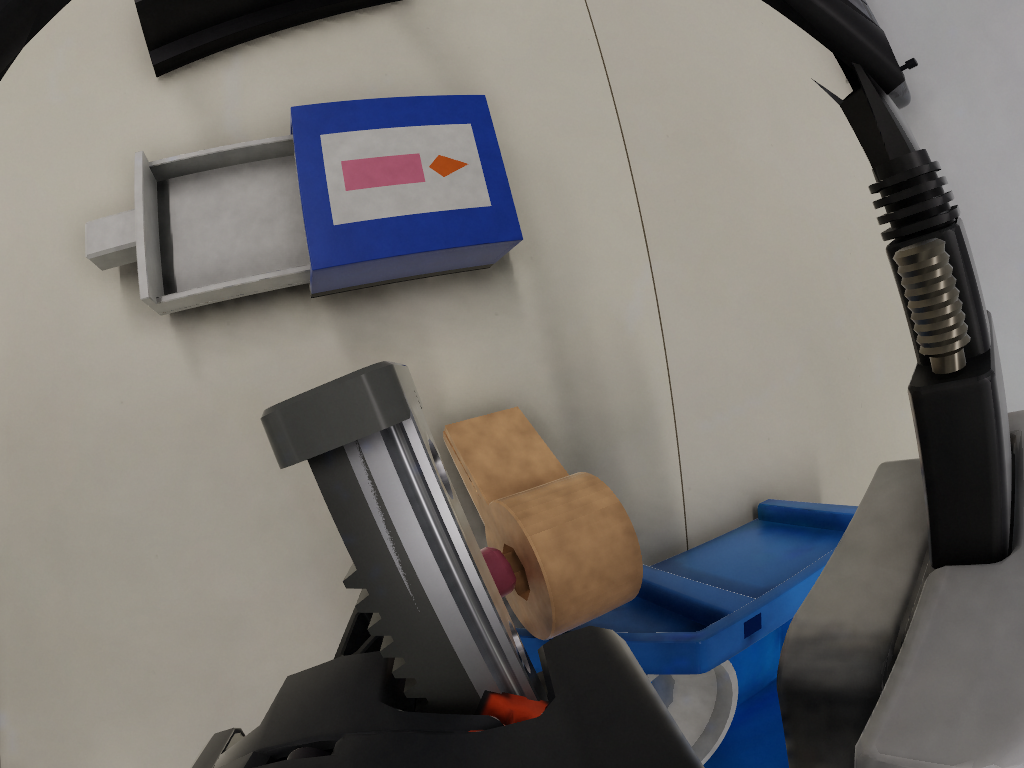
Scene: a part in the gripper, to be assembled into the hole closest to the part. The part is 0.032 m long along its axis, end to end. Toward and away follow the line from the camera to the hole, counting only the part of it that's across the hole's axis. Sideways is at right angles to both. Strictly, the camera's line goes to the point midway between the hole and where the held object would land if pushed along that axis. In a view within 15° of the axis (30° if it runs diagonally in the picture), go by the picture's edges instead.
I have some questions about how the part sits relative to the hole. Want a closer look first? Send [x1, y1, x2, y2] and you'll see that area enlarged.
[440, 480, 590, 630]
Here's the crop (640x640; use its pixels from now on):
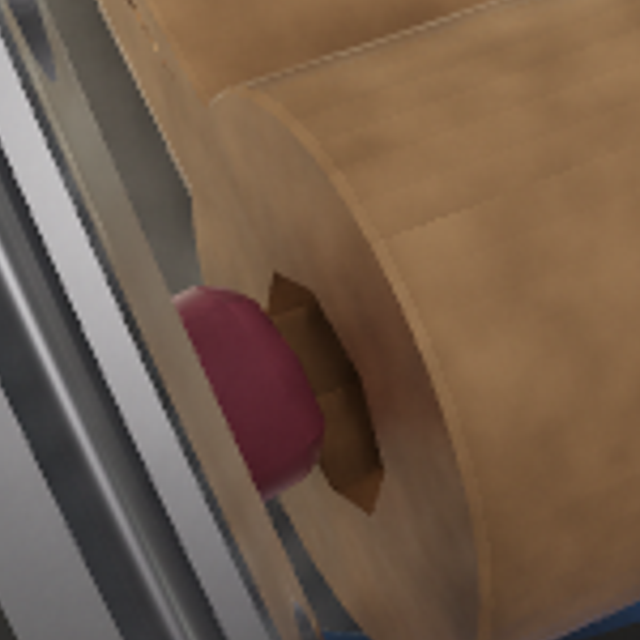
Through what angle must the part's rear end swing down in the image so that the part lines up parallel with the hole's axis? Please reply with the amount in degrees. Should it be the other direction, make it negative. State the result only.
-9.0
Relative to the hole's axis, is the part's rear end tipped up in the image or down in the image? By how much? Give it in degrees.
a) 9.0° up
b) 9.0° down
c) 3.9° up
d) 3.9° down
b
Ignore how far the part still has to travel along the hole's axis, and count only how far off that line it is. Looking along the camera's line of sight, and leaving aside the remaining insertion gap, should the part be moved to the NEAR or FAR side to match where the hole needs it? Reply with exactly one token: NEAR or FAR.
FAR
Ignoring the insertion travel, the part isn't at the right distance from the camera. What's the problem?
It's too close to the camera.
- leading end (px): (274, 368)
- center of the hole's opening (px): (322, 393)
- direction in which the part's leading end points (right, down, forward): [0.83, -0.35, 0.44]
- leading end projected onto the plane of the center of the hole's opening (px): (314, 354)
